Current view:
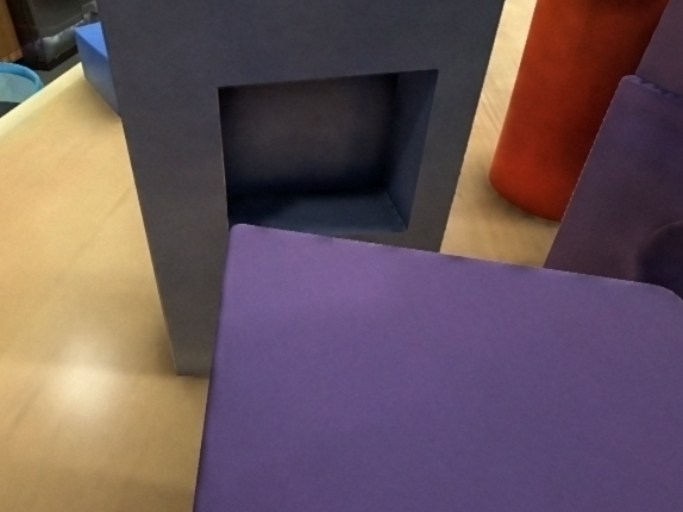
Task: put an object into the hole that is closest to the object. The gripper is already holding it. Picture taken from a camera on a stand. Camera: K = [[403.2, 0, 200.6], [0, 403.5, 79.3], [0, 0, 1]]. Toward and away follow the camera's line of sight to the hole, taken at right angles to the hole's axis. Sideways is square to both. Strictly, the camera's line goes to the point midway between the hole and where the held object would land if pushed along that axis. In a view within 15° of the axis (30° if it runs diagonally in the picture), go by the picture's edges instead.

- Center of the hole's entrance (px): (321, 165)
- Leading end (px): (377, 314)
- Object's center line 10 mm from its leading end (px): (391, 418)
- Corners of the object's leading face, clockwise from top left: (230, 212), (675, 279), (472, 379), (222, 331)
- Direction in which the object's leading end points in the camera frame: [0.17, -0.68, 0.72]
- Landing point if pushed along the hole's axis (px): (316, 154)
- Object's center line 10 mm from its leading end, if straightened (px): (414, 411)

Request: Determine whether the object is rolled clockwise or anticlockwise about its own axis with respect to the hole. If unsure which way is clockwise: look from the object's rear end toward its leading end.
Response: Clockwise

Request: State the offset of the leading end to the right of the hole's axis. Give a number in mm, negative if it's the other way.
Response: -0.1

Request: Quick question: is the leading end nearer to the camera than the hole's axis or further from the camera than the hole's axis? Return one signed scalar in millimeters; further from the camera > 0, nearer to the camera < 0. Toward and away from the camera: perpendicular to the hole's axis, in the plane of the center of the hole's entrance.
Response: -3.0

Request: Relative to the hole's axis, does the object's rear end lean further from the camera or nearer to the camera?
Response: Further

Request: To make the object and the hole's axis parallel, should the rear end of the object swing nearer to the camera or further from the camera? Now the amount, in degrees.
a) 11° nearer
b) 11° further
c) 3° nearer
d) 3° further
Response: a

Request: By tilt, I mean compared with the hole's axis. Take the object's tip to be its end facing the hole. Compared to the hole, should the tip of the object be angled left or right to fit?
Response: Left.

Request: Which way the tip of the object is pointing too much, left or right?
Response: It points too much to the right.
